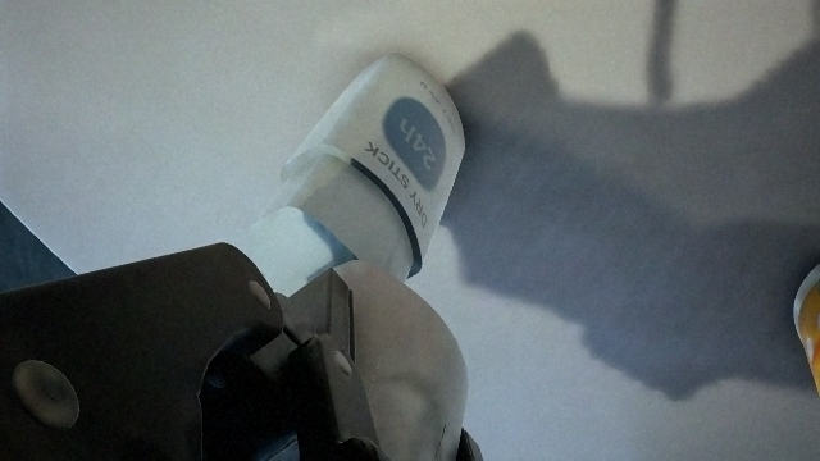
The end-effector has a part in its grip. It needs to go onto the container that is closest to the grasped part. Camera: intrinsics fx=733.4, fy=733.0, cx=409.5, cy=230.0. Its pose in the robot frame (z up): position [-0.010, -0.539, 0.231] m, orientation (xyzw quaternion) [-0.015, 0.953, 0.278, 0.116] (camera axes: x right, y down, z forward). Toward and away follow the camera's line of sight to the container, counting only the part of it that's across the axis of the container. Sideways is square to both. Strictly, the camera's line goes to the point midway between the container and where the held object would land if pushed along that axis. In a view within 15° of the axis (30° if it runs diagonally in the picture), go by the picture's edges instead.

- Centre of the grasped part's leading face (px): (388, 339)
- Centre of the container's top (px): (318, 280)
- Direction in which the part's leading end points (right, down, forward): [0.21, -0.53, 0.82]
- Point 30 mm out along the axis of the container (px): (270, 366)
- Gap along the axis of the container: 6.6 mm
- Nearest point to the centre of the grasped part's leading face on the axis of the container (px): (309, 297)
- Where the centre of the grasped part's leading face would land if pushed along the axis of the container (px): (395, 322)
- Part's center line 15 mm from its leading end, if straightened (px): (371, 385)

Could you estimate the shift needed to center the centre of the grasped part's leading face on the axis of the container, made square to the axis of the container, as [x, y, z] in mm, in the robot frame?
[18.3, -9.9, 0.0]

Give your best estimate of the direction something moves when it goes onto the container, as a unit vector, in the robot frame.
[0.00, 0.00, -1.00]

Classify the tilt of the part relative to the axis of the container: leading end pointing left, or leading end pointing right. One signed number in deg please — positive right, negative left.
-1

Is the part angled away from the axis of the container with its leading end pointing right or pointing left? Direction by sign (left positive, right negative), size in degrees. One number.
1

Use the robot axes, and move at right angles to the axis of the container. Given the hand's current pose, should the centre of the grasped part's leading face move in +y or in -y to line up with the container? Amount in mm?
-y, 9.9 mm

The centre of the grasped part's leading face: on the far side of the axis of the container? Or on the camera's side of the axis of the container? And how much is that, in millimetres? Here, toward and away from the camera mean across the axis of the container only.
Far side, 1.5 mm

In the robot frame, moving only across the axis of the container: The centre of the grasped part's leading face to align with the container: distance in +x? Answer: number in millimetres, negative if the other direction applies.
18.3

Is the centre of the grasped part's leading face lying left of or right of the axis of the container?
Right
